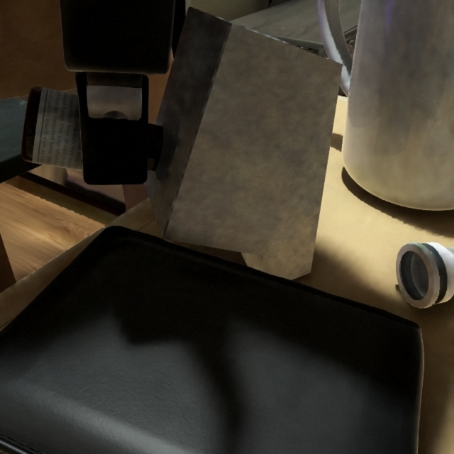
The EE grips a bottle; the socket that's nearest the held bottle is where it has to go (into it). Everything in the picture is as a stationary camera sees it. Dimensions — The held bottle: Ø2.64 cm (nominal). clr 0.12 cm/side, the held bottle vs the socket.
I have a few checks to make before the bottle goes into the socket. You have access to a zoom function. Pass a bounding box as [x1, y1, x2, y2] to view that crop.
[10, 0, 240, 230]
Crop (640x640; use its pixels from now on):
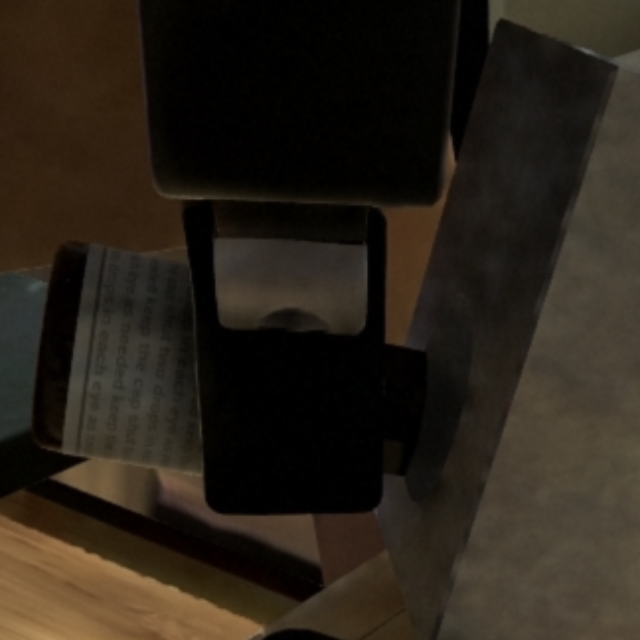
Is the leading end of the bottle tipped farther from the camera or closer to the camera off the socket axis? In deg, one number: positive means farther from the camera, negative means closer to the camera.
-1
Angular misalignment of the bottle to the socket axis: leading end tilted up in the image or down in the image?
Up
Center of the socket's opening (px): x=436, y=397
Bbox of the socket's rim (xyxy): [404, 292, 473, 501]
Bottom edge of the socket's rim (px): x=413, y=501
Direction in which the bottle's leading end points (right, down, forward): [0.93, 0.13, 0.35]
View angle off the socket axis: 76°
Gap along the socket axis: 2.5 mm
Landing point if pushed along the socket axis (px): x=429, y=416
